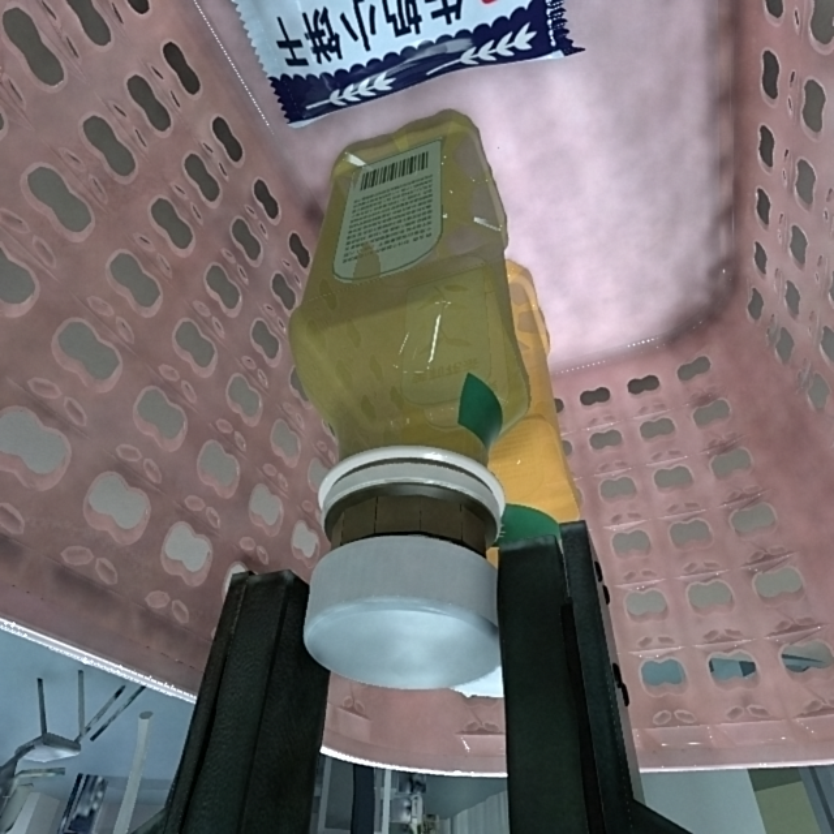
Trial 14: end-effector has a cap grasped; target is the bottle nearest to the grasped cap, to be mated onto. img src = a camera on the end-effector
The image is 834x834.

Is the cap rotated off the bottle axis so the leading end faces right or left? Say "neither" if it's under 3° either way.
neither

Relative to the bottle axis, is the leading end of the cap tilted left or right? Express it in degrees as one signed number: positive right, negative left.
2

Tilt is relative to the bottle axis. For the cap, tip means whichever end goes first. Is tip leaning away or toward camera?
away

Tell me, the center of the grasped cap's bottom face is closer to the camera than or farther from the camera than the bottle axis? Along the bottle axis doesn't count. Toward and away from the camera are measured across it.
Closer

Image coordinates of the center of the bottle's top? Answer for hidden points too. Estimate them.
(409, 570)

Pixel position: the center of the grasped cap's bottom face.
(408, 589)

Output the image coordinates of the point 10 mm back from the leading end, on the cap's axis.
(405, 638)

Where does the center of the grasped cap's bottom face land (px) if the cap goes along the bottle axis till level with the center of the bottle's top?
(409, 566)

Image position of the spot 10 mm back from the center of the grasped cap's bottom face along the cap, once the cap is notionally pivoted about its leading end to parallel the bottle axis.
(406, 640)
